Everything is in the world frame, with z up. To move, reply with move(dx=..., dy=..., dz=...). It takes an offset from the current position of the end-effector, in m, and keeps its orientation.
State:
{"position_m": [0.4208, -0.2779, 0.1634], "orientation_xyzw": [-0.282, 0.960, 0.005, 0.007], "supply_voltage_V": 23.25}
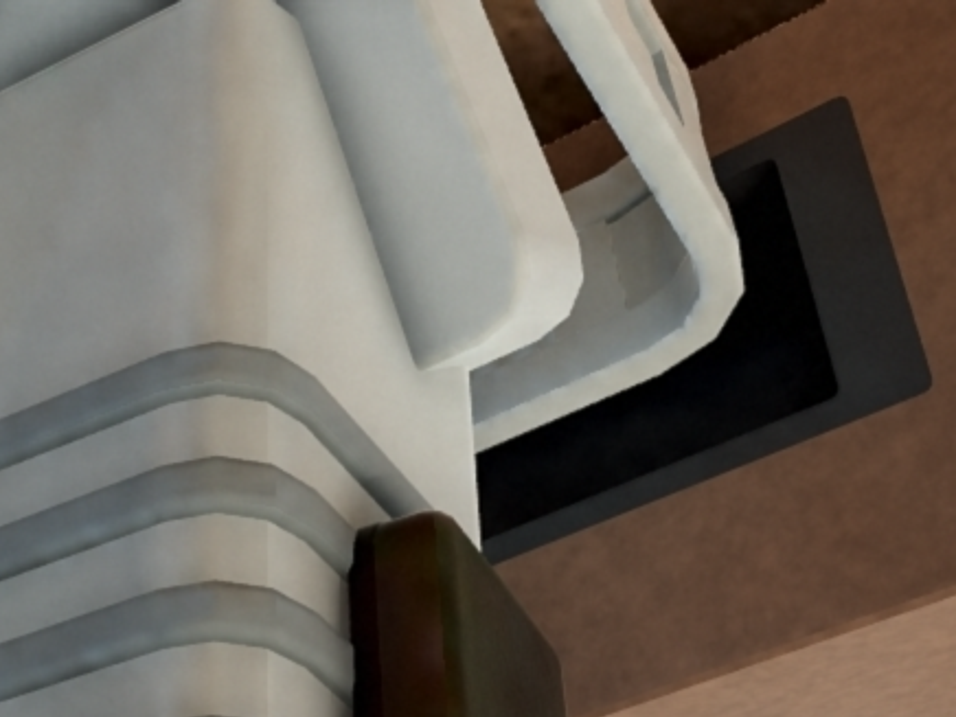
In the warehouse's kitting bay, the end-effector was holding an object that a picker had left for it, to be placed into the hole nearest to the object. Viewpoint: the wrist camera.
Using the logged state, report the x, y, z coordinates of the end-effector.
[0.4208, -0.2779, 0.1634]

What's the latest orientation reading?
[-0.282, 0.960, 0.005, 0.007]
